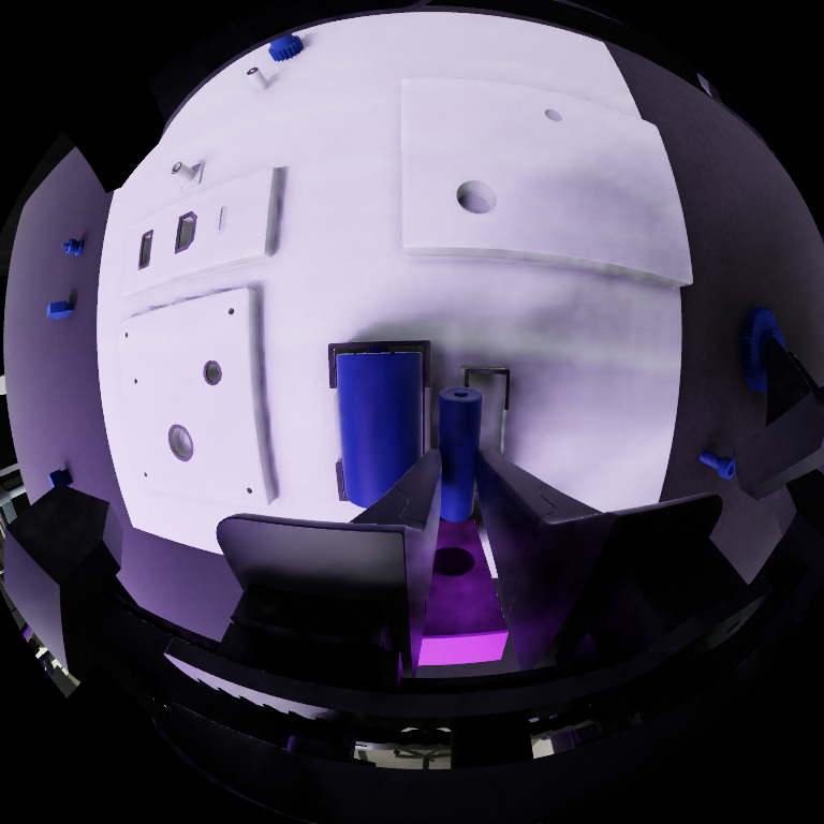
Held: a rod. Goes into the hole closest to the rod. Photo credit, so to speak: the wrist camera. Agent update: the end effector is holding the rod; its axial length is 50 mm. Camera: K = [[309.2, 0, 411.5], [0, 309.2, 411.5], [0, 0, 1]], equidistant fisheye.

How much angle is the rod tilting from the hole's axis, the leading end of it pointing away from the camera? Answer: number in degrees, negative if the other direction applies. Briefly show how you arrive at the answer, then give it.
If it were straight, the rod would be seen about 60° from end-on
It's seen about 48° from end-on
Its tail end leans 60 - 48 = 12° towards the camera, so its leading end points away from the camera
So: 12

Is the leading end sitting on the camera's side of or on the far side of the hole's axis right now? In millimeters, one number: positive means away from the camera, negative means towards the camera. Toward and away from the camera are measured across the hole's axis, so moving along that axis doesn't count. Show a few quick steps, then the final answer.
Leading end at (454, 510), hole at (451, 560)
Gap along the axis ≈ 20.1 mm
Pushed straight in, it lands at (452, 549)
Its miss has a component of 10.6 px away from the camera
Scale that way ≈ 1.42 px/mm
Offset = 10.6 / 1.42 = 7.5 mm
So: 7.5
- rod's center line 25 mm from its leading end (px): (458, 458)
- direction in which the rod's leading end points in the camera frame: [0.02, 0.91, 0.40]
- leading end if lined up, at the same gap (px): (453, 520)
